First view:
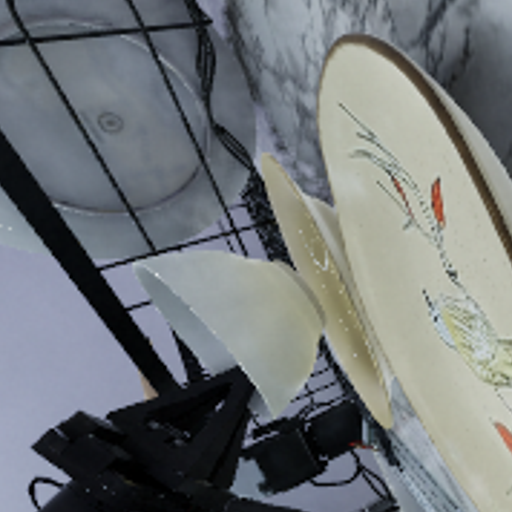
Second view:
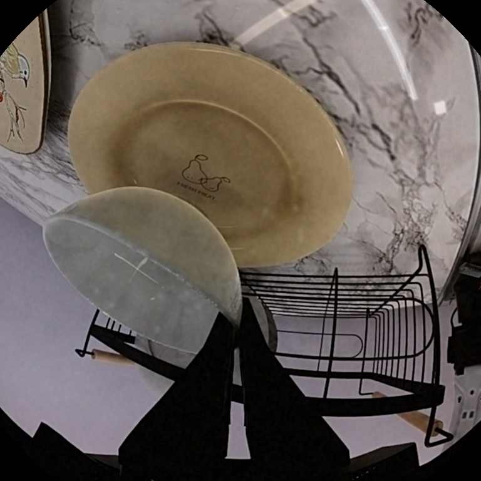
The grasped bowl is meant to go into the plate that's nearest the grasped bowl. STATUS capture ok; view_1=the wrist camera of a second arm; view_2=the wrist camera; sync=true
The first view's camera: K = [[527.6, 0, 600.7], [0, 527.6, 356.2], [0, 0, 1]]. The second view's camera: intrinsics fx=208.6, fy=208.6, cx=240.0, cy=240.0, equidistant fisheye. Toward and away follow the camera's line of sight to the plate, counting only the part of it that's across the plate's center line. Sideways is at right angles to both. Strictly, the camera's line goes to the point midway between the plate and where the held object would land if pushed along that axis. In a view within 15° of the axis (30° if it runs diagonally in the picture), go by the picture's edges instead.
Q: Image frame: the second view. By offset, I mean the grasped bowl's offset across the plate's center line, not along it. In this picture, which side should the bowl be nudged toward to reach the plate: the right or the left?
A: It should be nudged toward the right.
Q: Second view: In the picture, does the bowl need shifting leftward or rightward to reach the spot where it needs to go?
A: It needs shifting rightward.
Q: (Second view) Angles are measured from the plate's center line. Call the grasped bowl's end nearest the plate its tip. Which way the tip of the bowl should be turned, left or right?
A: It should be turned to the left.
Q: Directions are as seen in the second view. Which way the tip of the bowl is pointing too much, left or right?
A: It points too much to the right.
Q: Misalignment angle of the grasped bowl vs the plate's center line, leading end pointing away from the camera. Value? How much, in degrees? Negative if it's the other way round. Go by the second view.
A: 14
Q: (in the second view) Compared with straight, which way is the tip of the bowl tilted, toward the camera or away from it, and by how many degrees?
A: Away from the camera, 14°
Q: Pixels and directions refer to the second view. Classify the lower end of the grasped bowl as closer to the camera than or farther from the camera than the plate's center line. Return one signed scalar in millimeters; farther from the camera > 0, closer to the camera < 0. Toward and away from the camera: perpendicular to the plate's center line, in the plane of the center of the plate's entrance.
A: 9.9
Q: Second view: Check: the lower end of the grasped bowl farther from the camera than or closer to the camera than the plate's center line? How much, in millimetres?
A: farther, 9.9 mm
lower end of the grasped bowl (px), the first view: [300, 294]
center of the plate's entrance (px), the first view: [326, 302]
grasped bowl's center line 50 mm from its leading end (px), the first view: [228, 334]
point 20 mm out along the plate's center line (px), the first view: [295, 312]
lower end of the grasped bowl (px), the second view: [179, 226]
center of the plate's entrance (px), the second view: [190, 205]
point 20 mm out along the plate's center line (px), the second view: [180, 230]
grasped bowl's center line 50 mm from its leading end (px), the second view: [142, 285]
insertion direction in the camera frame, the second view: [0.19, -0.86, 0.48]
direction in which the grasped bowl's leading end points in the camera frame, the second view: [0.22, -0.68, 0.70]
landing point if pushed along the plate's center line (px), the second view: [184, 211]
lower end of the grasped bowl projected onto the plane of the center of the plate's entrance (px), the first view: [319, 288]
